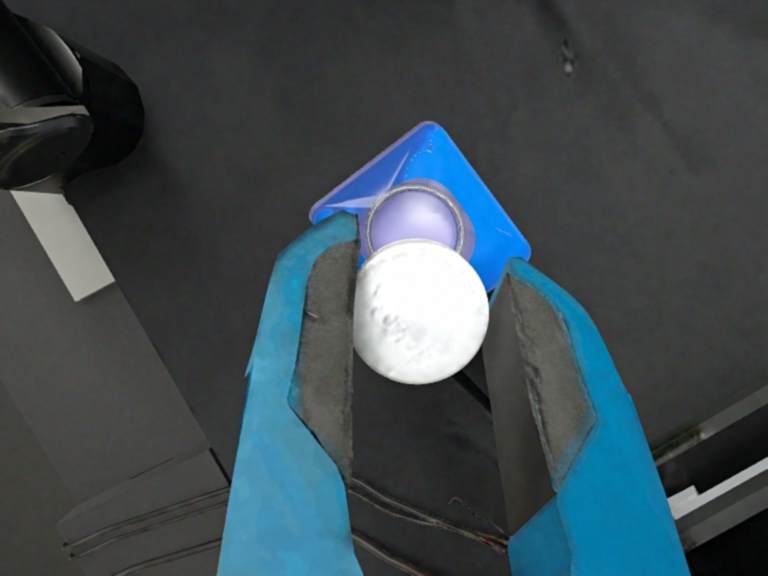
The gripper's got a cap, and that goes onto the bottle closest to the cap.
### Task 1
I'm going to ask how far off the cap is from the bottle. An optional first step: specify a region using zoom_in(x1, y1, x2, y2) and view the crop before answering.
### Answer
zoom_in(280, 120, 680, 520)
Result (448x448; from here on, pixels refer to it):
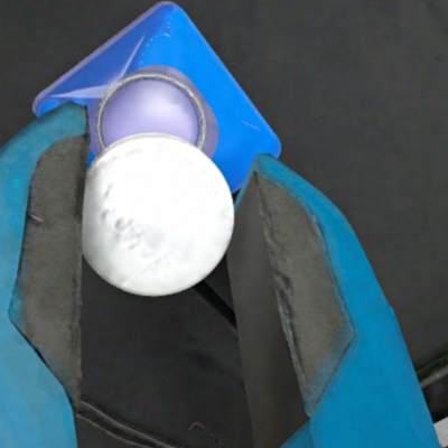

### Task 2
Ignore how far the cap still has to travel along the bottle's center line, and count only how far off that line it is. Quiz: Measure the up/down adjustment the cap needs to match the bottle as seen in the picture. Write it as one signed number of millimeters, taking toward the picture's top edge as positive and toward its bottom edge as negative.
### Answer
+20.8 mm

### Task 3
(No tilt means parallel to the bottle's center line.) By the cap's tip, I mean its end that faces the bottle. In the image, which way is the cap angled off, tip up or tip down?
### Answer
Tip down

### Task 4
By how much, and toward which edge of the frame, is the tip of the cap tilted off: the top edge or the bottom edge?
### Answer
2° toward the bottom edge

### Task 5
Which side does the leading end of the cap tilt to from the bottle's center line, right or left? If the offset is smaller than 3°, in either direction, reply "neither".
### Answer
neither

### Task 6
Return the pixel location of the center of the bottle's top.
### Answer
(151, 127)

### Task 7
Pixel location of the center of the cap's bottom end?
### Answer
(150, 206)

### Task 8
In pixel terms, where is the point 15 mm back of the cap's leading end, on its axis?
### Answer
(152, 213)

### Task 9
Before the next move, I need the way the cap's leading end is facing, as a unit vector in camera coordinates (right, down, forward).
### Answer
[0.03, -0.10, 0.99]

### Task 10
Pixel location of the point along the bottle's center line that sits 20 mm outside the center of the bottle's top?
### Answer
(152, 130)

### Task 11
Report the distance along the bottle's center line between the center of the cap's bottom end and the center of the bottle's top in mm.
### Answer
Can't tell exactly from nearly end-on: probably 16 to 36 mm. A look from the side would settle it.

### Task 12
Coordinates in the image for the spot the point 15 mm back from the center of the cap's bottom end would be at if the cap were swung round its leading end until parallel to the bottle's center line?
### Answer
(151, 216)

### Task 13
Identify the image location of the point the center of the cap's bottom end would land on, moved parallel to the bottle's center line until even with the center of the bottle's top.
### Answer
(149, 195)
